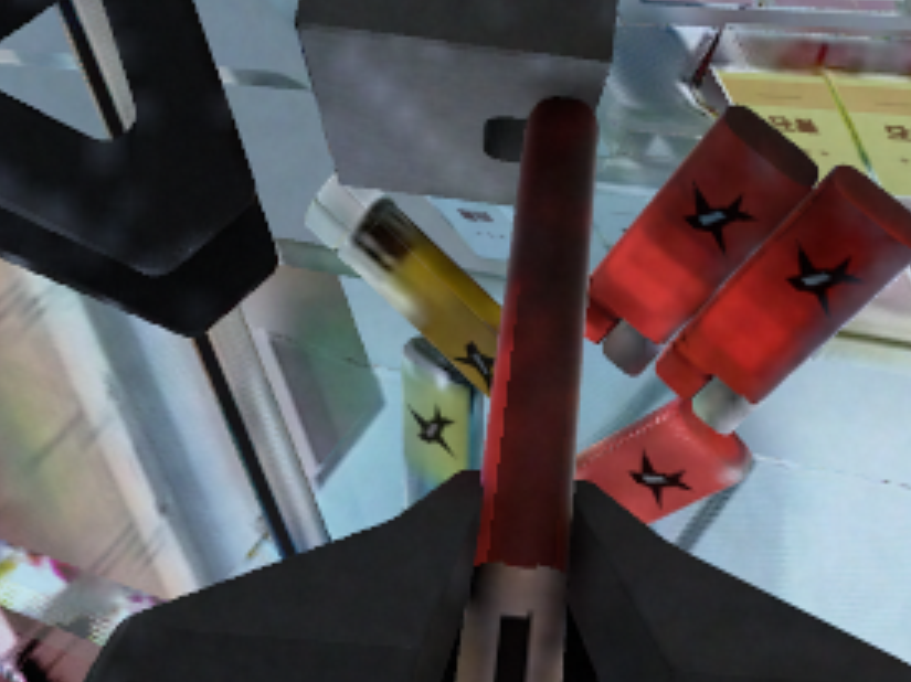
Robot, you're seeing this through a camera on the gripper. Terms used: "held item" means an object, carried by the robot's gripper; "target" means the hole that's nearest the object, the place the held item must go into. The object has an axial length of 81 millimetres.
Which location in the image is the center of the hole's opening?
(518, 141)
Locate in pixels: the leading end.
(559, 148)
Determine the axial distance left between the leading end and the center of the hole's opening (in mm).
5
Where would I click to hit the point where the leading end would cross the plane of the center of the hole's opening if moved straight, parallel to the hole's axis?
(563, 113)
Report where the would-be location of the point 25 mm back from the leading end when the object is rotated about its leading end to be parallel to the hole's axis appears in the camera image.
(537, 330)
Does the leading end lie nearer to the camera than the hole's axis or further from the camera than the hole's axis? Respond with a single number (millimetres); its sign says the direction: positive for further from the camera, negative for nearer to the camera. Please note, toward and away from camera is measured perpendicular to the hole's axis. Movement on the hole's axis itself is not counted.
-16
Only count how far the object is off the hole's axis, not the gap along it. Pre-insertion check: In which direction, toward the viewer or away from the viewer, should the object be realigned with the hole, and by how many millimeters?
Away from the viewer, 16 mm
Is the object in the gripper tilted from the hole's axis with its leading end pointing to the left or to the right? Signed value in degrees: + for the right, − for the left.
0
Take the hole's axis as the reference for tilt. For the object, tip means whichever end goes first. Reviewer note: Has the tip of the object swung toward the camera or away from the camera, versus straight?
The tip has swung 25° away from the camera.
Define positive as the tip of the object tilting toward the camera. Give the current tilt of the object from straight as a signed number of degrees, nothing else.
-25
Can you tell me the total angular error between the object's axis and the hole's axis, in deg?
25
